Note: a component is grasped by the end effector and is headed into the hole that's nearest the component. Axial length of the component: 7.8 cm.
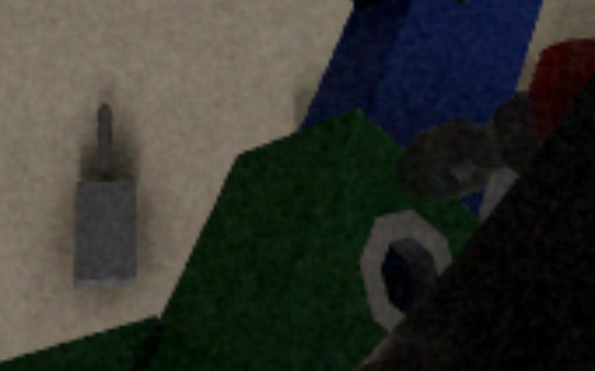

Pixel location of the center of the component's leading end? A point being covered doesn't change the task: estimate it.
[405, 175]

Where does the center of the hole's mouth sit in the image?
[410, 278]

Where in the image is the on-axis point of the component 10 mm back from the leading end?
[493, 146]

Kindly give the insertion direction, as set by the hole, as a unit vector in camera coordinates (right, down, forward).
[-0.72, 0.33, 0.61]

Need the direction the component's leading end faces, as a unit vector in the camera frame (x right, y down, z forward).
[-0.72, 0.33, 0.61]

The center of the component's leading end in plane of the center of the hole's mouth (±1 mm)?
no

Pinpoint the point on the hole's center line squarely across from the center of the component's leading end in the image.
[435, 271]

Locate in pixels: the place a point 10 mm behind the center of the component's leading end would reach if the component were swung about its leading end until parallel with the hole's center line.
[494, 146]

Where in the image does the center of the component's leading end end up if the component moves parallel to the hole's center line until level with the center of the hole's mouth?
[380, 183]

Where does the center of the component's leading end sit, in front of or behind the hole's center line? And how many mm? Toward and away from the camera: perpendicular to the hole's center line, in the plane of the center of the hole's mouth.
0.4 mm in front

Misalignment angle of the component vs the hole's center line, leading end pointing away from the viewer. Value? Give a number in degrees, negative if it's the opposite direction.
0

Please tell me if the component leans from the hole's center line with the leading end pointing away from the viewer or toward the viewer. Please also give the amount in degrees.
0°
